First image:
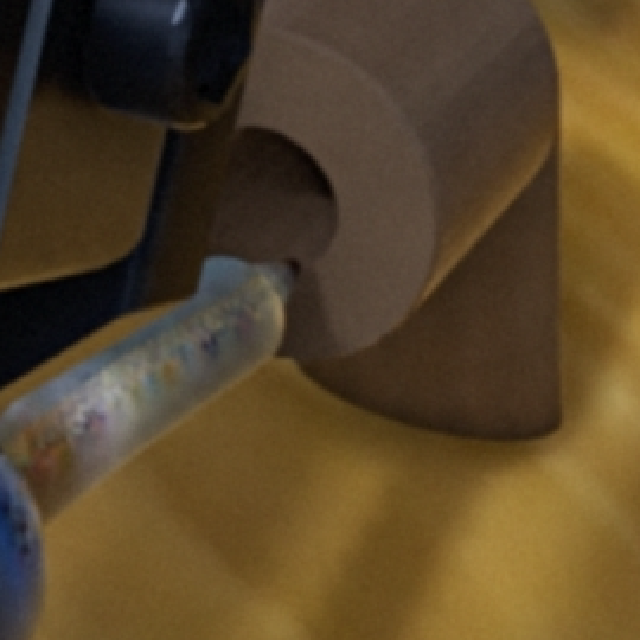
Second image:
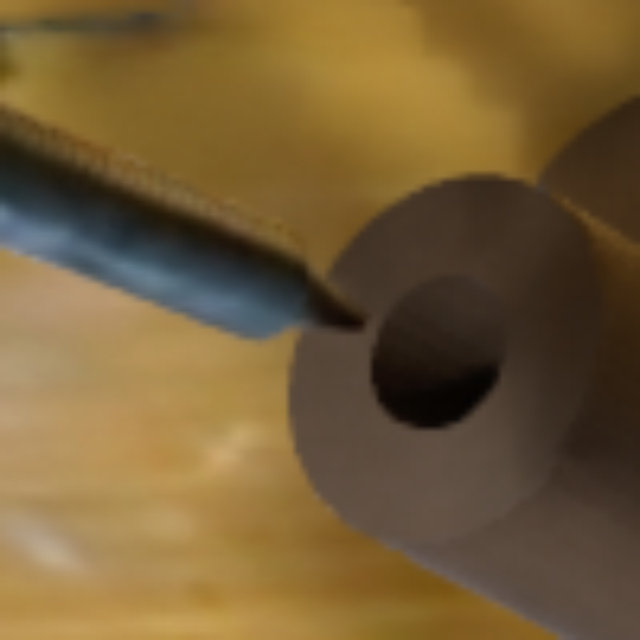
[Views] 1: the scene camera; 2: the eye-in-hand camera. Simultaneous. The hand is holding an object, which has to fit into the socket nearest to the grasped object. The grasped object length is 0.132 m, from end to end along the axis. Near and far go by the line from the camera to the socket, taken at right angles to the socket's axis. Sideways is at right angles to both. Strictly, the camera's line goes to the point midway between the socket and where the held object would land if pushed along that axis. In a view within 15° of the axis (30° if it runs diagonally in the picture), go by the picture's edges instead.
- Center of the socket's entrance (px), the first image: (266, 199)
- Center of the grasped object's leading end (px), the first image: (293, 265)
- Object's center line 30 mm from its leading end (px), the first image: (47, 462)
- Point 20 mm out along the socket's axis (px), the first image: (99, 351)
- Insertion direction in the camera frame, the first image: [0.24, -0.39, 0.89]
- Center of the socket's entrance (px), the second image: (438, 351)
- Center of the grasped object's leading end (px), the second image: (363, 322)
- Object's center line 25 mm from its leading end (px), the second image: (58, 202)
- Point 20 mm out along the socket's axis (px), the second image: (198, 213)
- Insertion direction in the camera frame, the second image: [0.75, 0.44, 0.49]
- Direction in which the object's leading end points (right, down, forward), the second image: [0.76, 0.34, 0.55]
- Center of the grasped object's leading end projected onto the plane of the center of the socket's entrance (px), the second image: (388, 336)
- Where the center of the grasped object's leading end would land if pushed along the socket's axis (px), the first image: (309, 250)
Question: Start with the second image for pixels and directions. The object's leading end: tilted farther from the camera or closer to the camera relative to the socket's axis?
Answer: Farther
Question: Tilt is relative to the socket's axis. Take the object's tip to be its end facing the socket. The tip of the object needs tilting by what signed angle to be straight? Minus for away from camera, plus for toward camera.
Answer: +5°
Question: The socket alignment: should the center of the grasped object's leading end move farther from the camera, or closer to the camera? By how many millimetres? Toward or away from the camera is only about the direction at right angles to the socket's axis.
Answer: Closer, 4 mm
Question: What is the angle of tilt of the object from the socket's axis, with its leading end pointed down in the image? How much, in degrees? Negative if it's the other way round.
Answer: -6
